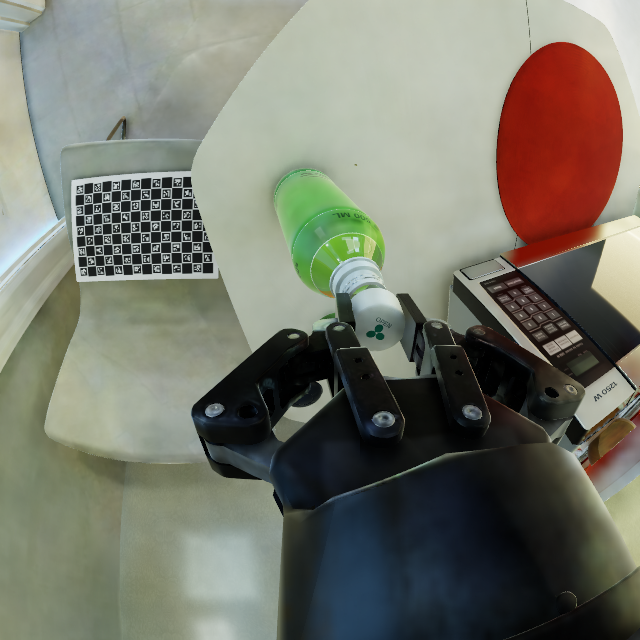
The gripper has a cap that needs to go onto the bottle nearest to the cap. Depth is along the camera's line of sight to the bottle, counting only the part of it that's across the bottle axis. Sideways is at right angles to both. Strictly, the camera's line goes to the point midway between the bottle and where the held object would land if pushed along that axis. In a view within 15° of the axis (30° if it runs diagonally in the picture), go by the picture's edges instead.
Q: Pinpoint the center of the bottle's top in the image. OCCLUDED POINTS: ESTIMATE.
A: (367, 300)
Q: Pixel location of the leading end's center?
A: (373, 311)
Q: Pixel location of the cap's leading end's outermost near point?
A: (361, 289)
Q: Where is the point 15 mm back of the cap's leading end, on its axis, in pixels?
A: (377, 327)
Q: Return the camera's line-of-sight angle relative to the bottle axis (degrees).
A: 41.2°
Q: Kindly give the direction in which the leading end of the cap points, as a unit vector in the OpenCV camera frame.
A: [0.00, -0.55, 0.83]
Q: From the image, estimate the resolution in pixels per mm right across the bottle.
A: 1.8
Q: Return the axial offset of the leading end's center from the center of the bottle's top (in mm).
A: 6.0 mm
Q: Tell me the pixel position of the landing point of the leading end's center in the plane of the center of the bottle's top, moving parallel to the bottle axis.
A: (369, 304)
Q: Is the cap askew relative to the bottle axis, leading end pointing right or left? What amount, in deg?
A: right, 8.2°
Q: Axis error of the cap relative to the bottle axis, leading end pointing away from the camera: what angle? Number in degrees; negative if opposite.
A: 11.1
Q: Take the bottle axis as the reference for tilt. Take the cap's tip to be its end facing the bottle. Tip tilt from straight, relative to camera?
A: 11.1° away from the camera.
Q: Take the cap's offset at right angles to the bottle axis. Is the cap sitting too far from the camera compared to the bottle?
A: Yes
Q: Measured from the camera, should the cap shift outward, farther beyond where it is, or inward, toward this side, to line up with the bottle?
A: Inward
